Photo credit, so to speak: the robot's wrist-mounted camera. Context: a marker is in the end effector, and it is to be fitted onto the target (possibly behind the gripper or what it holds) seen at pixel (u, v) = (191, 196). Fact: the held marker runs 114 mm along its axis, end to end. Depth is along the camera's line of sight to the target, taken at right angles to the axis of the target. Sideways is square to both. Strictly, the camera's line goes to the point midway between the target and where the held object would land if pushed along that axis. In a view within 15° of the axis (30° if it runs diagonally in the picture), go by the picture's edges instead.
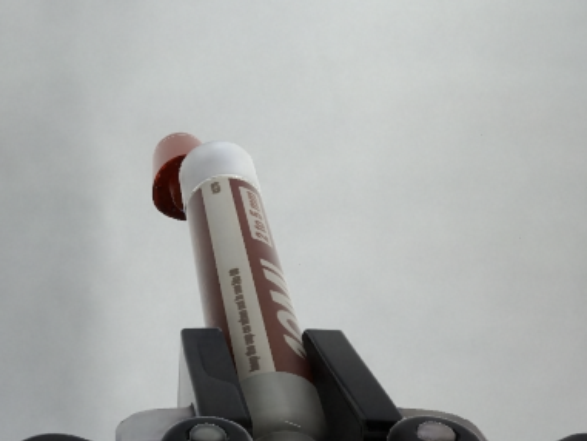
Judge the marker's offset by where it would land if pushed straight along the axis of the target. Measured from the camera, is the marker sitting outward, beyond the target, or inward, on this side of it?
Inward
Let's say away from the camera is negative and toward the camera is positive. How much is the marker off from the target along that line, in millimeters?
+7 mm
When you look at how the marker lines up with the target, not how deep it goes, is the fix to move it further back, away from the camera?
Yes
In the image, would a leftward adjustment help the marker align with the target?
Yes
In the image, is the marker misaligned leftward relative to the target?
No
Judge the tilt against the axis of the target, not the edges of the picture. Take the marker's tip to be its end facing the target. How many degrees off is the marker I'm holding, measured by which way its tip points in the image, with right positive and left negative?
4.0°
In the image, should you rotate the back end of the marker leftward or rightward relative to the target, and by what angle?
Rightward, 4.0°
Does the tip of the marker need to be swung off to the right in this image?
No.
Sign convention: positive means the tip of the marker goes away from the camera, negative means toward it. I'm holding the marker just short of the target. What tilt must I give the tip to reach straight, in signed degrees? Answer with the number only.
7.6
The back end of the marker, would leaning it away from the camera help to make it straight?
No
